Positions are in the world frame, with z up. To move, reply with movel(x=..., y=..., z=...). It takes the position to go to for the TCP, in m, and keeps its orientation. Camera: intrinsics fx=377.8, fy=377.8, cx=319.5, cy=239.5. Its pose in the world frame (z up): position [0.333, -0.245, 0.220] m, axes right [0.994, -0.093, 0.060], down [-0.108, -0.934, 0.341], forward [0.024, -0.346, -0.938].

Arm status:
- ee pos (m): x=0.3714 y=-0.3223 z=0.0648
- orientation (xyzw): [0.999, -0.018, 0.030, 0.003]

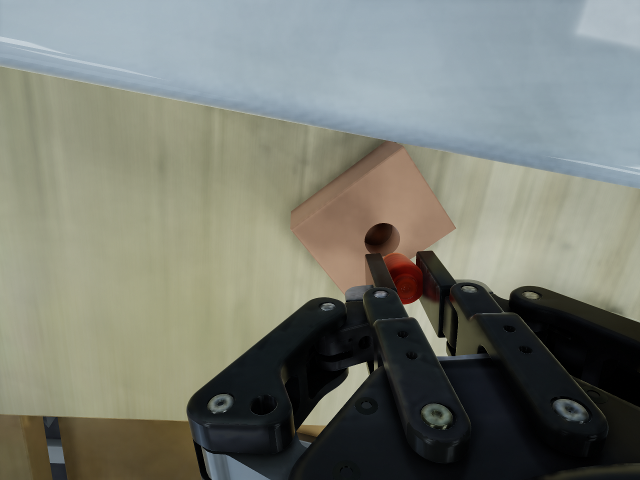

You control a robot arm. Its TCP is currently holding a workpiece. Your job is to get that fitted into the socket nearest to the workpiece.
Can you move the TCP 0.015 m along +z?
movel(x=0.3714, y=-0.3223, z=0.0798)
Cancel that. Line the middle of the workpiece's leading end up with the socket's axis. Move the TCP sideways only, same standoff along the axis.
movel(x=0.3694, y=-0.3141, z=0.0648)
